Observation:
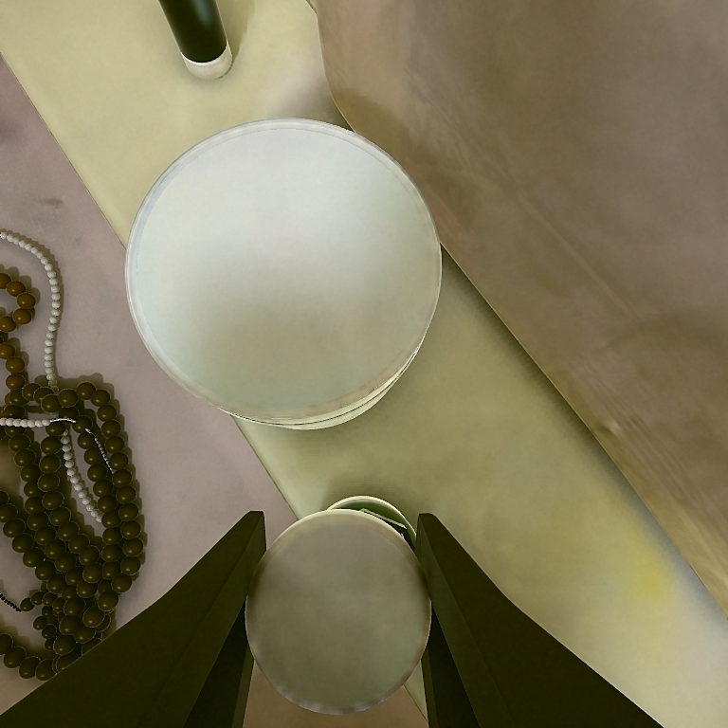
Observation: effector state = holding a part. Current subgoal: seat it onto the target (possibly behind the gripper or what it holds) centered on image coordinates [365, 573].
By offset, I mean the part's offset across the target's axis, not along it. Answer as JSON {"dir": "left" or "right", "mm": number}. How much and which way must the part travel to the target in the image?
{"dir": "right", "mm": 5.5}
